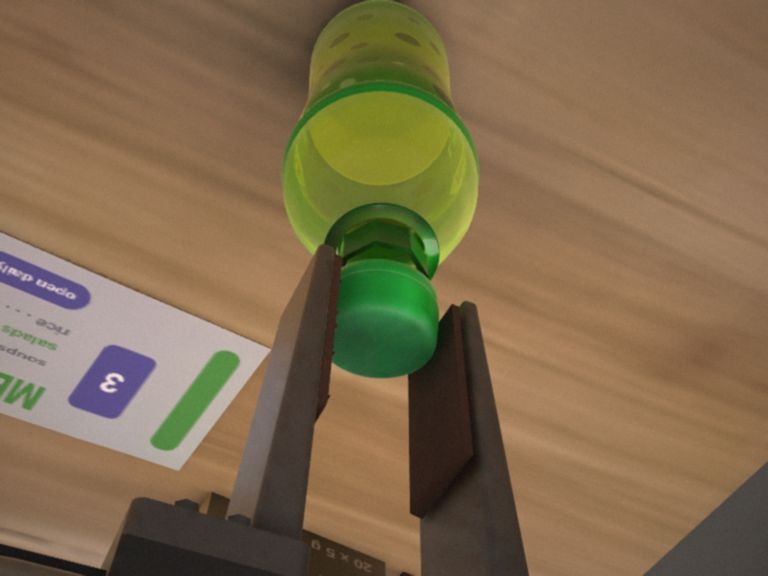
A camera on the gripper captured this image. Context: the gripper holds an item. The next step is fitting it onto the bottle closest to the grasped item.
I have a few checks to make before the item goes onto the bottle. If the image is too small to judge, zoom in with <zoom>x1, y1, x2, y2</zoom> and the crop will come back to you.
<zoom>300, 190, 490, 380</zoom>
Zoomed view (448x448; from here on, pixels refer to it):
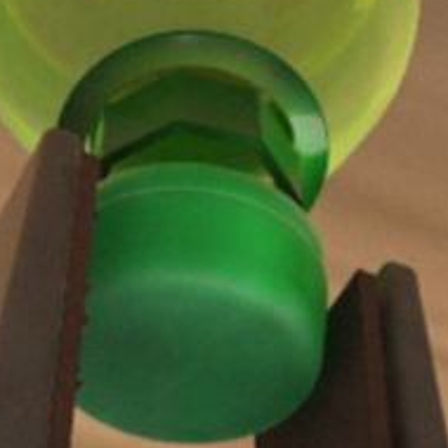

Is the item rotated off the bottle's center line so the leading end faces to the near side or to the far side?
Near side

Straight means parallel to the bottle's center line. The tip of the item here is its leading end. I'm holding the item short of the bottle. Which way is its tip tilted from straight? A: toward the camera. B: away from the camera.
A

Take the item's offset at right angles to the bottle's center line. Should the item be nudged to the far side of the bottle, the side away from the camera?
No

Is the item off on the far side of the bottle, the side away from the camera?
Yes

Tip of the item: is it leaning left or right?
Right.

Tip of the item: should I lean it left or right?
Left.
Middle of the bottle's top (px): (191, 216)
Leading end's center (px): (190, 257)
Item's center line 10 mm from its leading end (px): (183, 327)
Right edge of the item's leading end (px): (324, 264)
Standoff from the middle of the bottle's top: 5.3 mm
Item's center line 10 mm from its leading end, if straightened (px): (190, 310)
